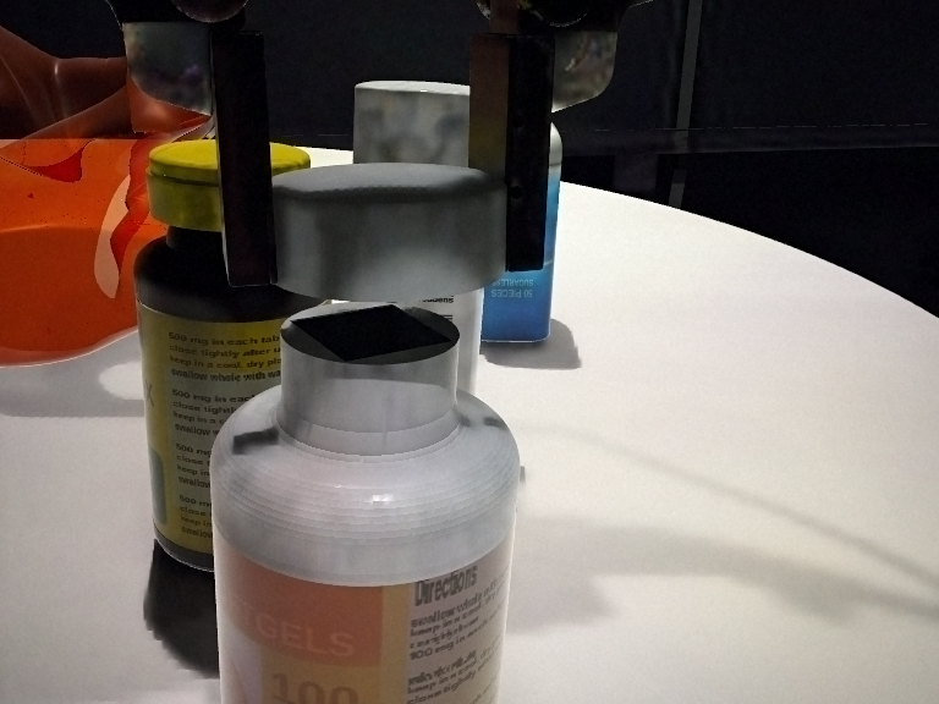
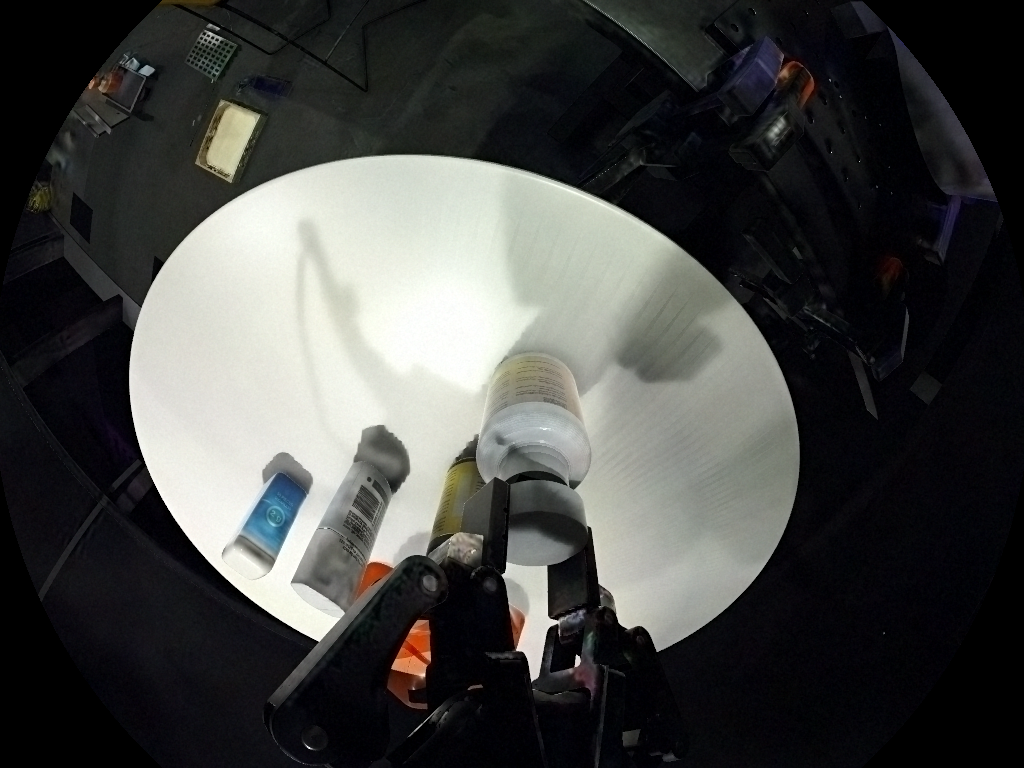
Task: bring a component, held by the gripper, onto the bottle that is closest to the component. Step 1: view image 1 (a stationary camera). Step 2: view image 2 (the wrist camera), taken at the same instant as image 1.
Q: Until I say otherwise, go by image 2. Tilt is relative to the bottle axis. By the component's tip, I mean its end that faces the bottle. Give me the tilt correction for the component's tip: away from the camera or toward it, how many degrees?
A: Away from the camera, 4°

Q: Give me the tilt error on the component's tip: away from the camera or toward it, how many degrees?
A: Toward the camera, 4°

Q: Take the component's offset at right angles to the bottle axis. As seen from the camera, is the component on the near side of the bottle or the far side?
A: near
